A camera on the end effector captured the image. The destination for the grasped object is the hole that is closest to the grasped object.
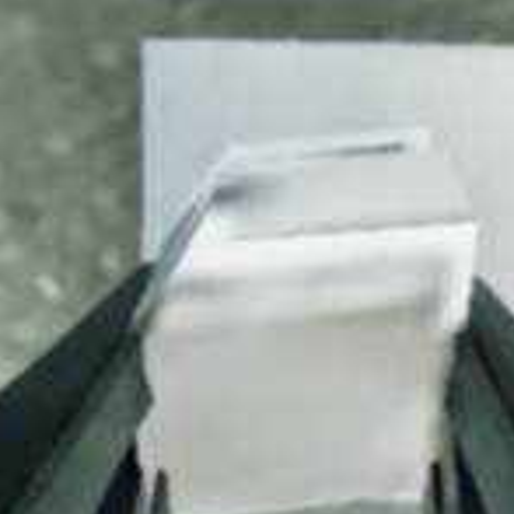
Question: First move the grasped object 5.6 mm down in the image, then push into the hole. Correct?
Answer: No. Swing the grasped object's tail end 12 degrees up in the image, pivoting on its leading end. Then make that move, and push it straight in.
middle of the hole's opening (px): [300, 271]
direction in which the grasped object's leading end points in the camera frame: [0.02, -0.29, 0.96]
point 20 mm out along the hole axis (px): [298, 312]
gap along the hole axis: 32.0 mm
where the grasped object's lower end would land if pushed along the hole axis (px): [302, 237]
